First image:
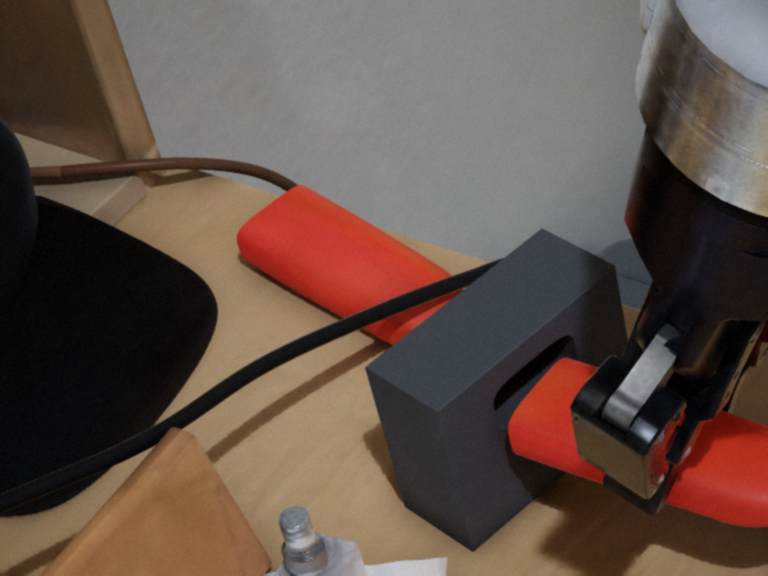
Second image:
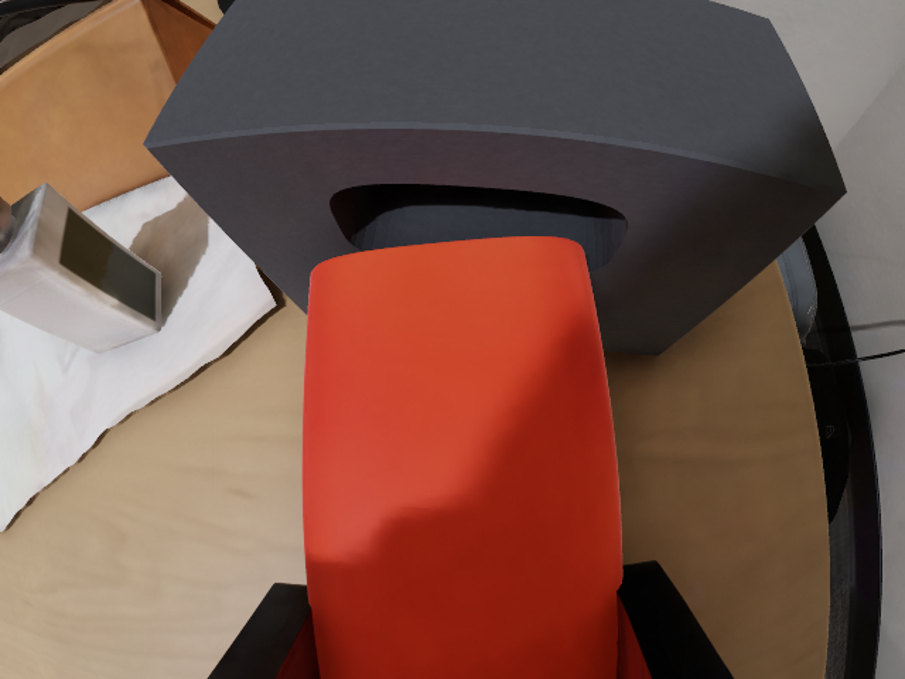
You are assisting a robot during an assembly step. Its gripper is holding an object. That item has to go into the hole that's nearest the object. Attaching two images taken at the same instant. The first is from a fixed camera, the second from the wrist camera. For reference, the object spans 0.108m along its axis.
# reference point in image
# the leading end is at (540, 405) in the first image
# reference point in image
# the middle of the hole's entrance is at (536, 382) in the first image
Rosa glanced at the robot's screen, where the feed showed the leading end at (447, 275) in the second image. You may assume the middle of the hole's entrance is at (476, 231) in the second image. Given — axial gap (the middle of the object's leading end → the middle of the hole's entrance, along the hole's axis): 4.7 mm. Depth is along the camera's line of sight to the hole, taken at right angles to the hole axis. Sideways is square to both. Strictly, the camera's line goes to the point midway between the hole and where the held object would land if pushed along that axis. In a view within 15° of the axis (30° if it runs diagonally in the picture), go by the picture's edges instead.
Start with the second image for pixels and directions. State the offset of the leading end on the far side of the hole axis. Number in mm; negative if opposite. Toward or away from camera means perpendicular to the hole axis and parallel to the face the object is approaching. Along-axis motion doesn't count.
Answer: 6.1
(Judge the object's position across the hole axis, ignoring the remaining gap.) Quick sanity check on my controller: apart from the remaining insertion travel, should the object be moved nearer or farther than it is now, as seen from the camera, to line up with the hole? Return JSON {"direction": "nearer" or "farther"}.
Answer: {"direction": "nearer"}
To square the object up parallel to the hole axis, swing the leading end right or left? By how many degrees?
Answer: right, 10°
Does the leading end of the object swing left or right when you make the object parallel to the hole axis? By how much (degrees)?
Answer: right, 10°
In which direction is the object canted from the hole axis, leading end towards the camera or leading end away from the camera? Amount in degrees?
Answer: away, 4°
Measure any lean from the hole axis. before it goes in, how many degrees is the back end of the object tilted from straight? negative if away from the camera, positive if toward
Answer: +4°
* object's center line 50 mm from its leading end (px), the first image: (657, 444)
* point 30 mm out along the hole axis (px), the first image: (596, 416)
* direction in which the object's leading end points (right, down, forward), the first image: [-0.77, -0.24, 0.59]
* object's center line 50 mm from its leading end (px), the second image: (469, 623)
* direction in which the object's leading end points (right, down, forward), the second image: [-0.06, -0.94, 0.35]
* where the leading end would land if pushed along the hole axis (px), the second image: (451, 248)
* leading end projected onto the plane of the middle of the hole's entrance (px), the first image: (530, 399)
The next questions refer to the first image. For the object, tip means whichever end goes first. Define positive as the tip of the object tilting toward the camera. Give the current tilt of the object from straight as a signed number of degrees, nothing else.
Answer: 3
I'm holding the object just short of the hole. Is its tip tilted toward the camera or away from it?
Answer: Toward the camera.
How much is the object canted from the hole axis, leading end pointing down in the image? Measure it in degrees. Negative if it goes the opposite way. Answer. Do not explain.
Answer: 10
